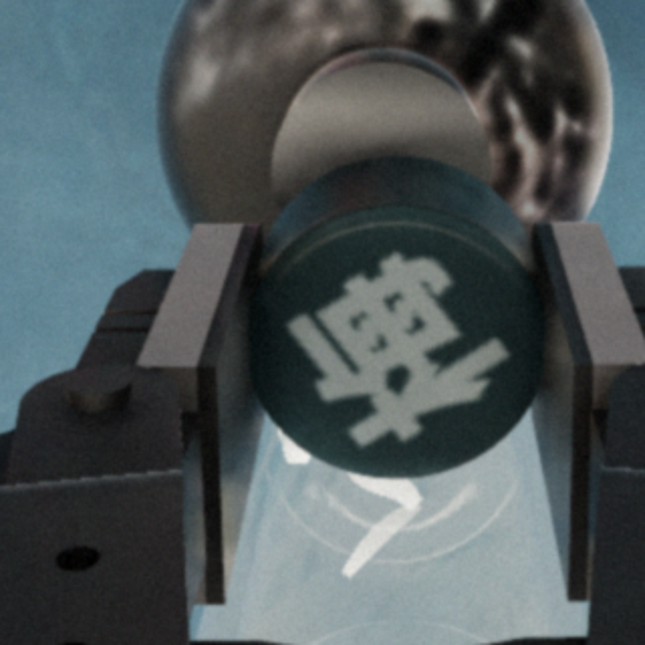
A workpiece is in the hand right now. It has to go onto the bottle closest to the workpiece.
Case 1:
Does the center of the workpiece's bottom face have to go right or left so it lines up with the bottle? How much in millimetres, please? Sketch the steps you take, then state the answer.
Leading end at [398, 284], bottle at [381, 172]
Gap along the axis ≈ 4.3 mm
Pushed straight on, it lands at [397, 275]
Its miss has a component of 15.5 px right
Scale that way ≈ 9.16 px/mm
Offset = 15.5 / 9.16 = 1.7 mm
Final answer: Left, 1.7 mm
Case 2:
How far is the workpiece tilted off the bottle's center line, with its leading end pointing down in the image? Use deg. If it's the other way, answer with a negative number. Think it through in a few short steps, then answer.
Leading end at [398, 284]
10 mm back along its center line: [397, 328]
If it were straight, that would be at [398, 309]
The difference has a component of 19.4 px down in the image
At about 9.76 px/mm, that's 19.4 / 9.76 = 2.0 mm
Its rear end leans asin(2.0 / 10) = 12° that way, so its leading end points up in the image
Final answer: -12
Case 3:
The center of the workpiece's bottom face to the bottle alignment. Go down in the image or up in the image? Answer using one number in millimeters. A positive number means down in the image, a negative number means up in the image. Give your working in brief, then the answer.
Leading end at [398, 284], bottle at [381, 172]
Gap along the axis ≈ 4.3 mm
Pushed straight on, it lands at [397, 275]
Its miss has a component of 103.3 px down in the image
Scale that way ≈ 9.01 px/mm
Offset = 103.3 / 9.01 = 11.5 mm
Final answer: -11.5
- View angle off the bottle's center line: 10°
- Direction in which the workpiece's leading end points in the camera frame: [-0.01, -0.29, 0.96]
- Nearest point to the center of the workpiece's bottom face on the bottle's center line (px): [381, 179]
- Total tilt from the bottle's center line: 11°
